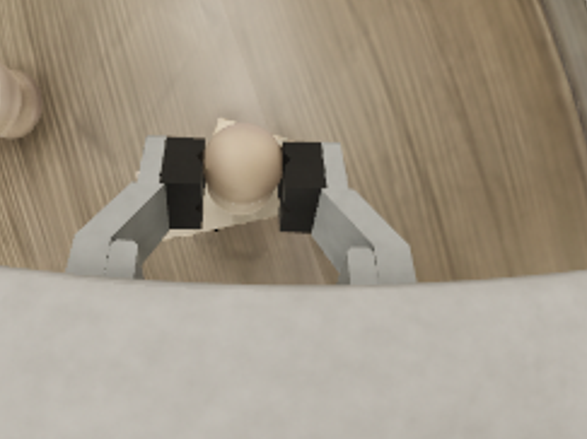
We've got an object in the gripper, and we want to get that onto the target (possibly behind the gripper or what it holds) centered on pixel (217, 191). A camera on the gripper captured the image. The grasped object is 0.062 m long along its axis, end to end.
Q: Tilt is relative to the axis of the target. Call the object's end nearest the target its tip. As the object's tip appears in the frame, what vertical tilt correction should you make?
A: Tip tilted up

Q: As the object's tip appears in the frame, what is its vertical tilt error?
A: Tip tilted down

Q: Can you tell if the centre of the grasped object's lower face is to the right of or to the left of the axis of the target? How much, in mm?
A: 10.2 mm right

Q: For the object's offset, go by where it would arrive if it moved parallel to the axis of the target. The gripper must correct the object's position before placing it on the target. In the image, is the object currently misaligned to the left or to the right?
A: To the right

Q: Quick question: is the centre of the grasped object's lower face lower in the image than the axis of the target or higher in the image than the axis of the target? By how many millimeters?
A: 5.5 mm higher

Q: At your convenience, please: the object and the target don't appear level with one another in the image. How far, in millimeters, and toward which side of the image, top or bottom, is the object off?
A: Toward the top, 5.5 mm

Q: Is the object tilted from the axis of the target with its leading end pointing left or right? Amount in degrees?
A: 9° left

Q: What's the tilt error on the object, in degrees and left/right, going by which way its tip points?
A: 9° left

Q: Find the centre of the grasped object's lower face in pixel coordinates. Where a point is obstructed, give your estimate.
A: (240, 180)

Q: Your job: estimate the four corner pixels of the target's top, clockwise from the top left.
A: (134, 171), (286, 136), (303, 209), (151, 242)

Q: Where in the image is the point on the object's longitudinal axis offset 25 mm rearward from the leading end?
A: (246, 175)

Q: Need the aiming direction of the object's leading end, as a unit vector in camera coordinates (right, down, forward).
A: [-0.09, 0.22, 0.97]

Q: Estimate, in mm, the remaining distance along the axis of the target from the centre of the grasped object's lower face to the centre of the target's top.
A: Unclear when looking along the axis: probably 8 to 31 mm. A look from the side would settle it.

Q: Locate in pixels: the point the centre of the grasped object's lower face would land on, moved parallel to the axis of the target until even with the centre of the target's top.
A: (244, 177)

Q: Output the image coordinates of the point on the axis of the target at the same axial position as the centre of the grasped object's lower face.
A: (210, 196)
